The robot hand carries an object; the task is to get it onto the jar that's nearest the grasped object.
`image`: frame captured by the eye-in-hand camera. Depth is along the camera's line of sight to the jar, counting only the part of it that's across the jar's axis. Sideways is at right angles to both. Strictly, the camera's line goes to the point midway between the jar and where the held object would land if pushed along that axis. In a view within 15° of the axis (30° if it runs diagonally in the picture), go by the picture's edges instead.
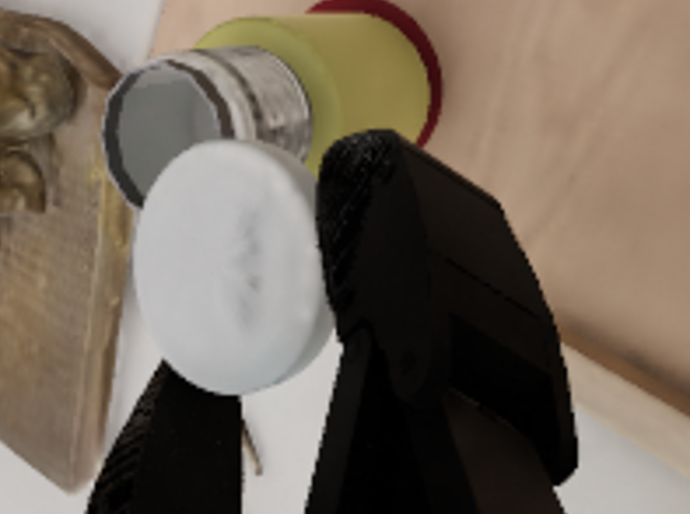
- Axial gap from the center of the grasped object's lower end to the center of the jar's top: 28.0 mm
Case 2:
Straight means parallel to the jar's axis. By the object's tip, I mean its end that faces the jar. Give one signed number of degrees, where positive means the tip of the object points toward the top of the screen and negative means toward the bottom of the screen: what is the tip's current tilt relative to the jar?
-13
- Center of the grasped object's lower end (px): (243, 258)
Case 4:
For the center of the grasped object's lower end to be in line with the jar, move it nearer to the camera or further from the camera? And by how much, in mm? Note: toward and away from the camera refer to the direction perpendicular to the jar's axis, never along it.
Further, 40.3 mm
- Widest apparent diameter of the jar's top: 161 px
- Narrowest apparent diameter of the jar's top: 120 px
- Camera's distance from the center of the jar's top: 23.9 cm
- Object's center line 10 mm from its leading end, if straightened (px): (221, 270)
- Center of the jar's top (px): (158, 142)
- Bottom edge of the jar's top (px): (184, 221)
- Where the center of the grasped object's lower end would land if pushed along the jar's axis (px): (298, 228)
